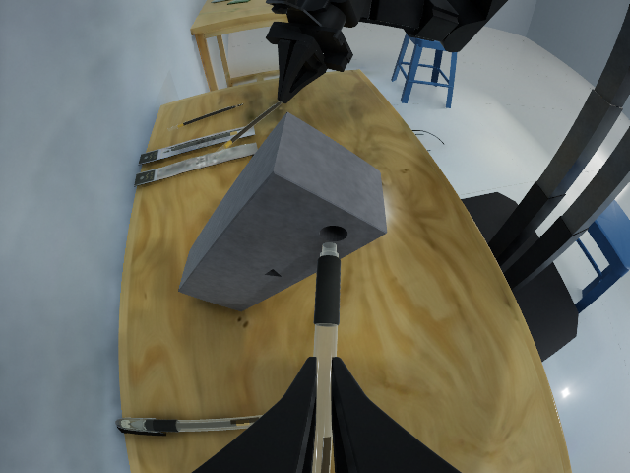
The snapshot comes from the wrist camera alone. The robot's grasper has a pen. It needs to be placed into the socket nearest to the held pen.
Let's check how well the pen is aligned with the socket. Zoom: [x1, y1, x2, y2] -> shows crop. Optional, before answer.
[250, 170, 400, 320]
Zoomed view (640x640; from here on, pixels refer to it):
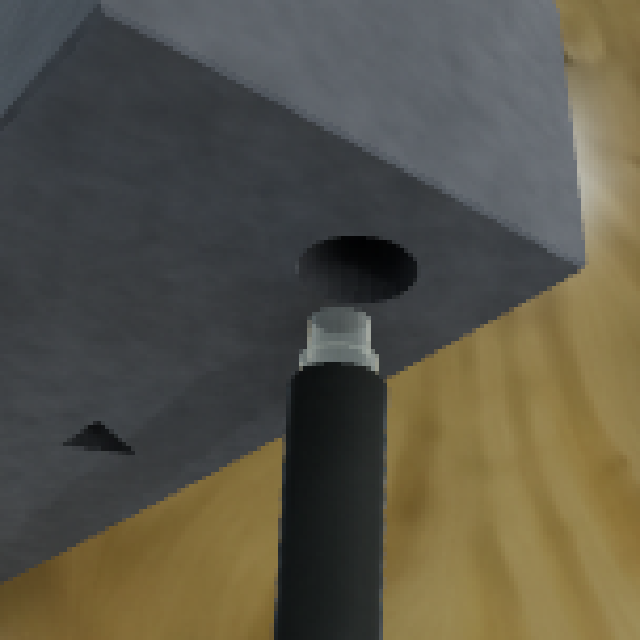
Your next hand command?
Swing the pen's tail end 7° to the near side, pivoting on its leading end. Move the pen 2 mm right and 7 mm to the near side. Then push it straight in.
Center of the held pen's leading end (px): (340, 320)
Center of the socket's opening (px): (357, 270)
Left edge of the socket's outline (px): (296, 269)
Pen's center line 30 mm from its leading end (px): (329, 592)
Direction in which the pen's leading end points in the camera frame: [0.05, -0.90, 0.44]
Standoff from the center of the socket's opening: 2 mm
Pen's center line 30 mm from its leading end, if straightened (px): (329, 582)
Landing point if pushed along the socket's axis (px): (340, 307)
